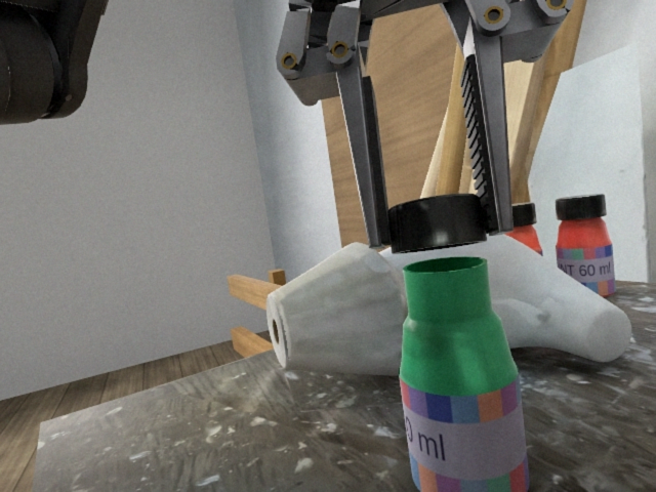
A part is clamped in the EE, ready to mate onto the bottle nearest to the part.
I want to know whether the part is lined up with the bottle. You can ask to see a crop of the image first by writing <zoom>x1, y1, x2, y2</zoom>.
<zoom>340, 130, 530, 320</zoom>
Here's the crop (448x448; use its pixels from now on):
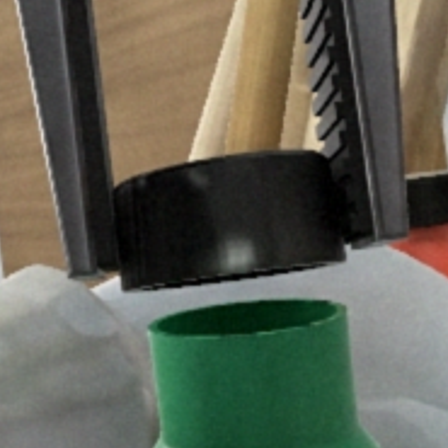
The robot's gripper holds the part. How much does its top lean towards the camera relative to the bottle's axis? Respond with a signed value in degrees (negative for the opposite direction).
-10
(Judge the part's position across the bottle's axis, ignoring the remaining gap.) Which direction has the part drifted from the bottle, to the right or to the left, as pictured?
It has drifted to the left.
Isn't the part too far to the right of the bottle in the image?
No
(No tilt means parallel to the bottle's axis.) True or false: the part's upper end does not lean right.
true
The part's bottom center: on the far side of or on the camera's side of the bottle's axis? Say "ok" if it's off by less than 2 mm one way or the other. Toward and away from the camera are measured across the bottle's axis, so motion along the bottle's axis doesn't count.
far side
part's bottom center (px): (231, 277)
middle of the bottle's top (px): (244, 317)
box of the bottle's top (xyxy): [147, 298, 347, 338]
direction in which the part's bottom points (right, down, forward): [0.12, 0.99, -0.08]
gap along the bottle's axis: 4 mm
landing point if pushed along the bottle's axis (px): (233, 299)
